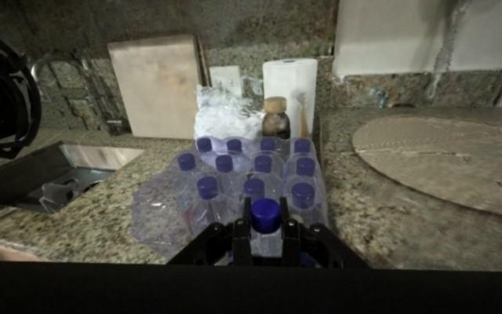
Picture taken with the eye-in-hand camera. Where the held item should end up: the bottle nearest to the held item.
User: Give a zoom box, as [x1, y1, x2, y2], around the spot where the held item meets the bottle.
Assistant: [230, 160, 330, 260]
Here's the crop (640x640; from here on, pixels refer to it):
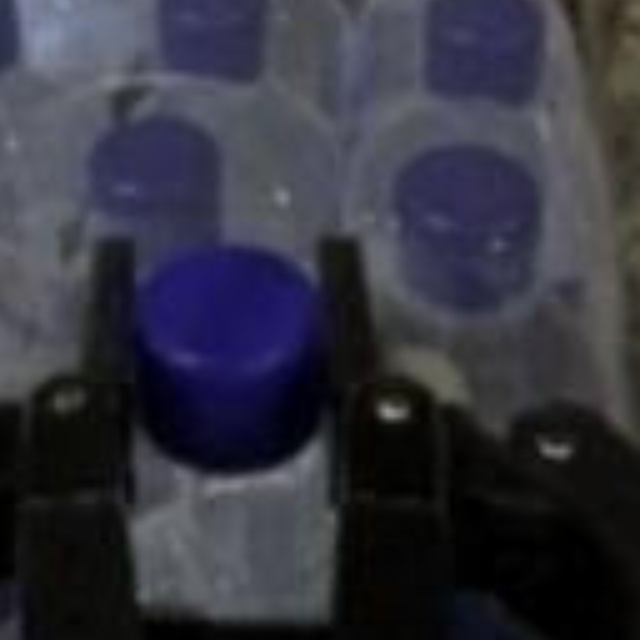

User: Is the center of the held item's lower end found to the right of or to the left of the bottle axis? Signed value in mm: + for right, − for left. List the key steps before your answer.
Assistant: Leading end at x=231, y=402, bottle at x=251, y=448
Gap along the axis ≈ 8.1 mm
Pushed straight on, it lands at x=233, y=439
Its miss has a component of 17.5 px left
Scale that way ≈ 6.43 px/mm
Offset = 17.5 / 6.43 = 2.7 mm
=> -2.7

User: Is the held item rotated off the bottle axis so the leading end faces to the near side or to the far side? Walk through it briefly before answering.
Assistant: Leading end at x=231, y=402
20 mm back along its center line: x=224, y=298
If it were straight, that would be at x=225, y=304
The difference has a component of 6.3 px to the far side
At about 4.92 px/mm, that's 6.3 / 4.92 = 1.3 mm
Its tail end leans asin(1.3 / 20) = 4° that way, so its leading end points to the near side
=> near side

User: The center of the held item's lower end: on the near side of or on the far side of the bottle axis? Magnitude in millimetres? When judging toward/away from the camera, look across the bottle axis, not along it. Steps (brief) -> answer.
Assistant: Leading end at x=231, y=402, bottle at x=251, y=448
Gap along the axis ≈ 8.1 mm
Pushed straight on, it lands at x=233, y=439
Its miss has a component of 9.8 px to the far side
Scale that way ≈ 5.23 px/mm
Offset = 9.8 / 5.23 = 1.9 mm
=> far side, 1.9 mm
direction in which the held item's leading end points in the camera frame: [0.08, 0.90, 0.44]
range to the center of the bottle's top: 21.4 cm
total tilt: 4°
